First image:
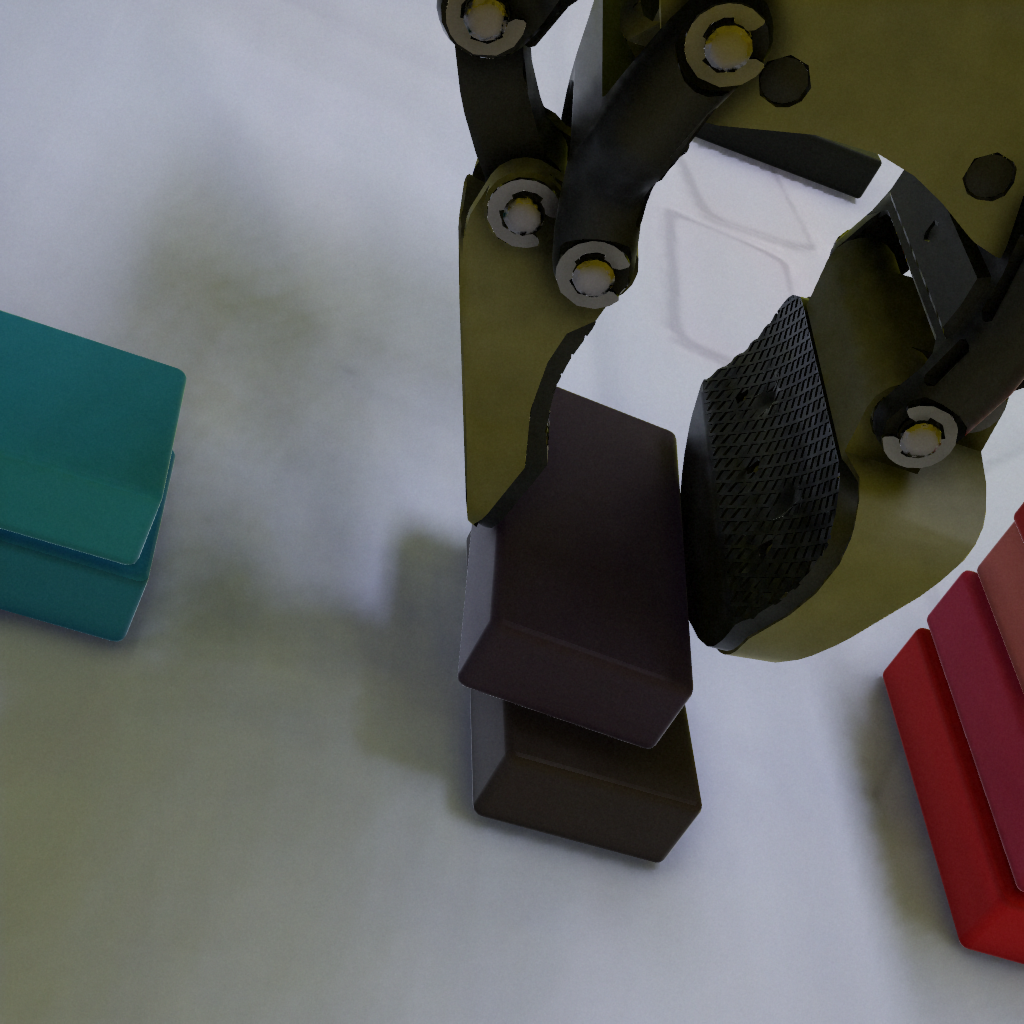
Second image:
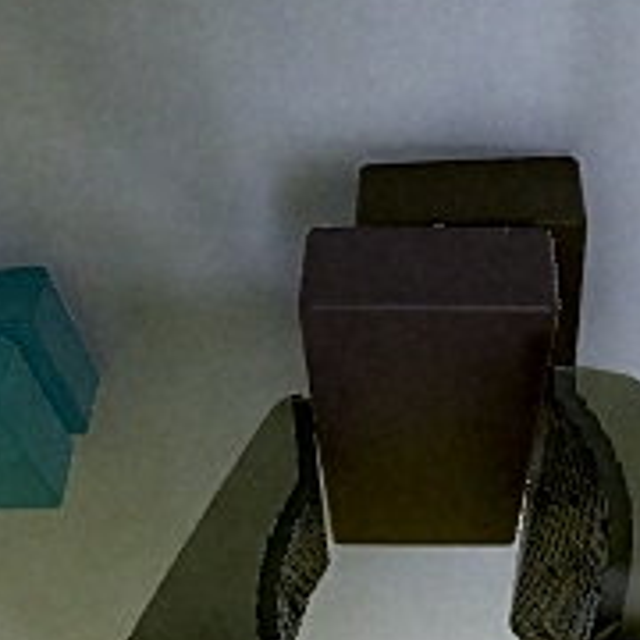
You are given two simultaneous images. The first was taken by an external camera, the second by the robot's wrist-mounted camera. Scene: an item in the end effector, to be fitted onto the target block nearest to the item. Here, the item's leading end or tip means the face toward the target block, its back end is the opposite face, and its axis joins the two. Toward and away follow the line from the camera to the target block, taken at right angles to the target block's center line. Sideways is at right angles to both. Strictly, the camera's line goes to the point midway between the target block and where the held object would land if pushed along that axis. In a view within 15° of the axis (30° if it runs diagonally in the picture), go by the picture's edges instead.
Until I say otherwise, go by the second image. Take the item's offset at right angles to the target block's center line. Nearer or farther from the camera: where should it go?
farther
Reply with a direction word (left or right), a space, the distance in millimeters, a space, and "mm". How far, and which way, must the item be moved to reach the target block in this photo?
right 7 mm
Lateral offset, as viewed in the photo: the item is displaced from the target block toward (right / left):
Left
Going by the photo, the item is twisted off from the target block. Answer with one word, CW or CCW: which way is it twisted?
CW
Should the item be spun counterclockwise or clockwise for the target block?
Counterclockwise
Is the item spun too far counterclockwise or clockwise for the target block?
Clockwise
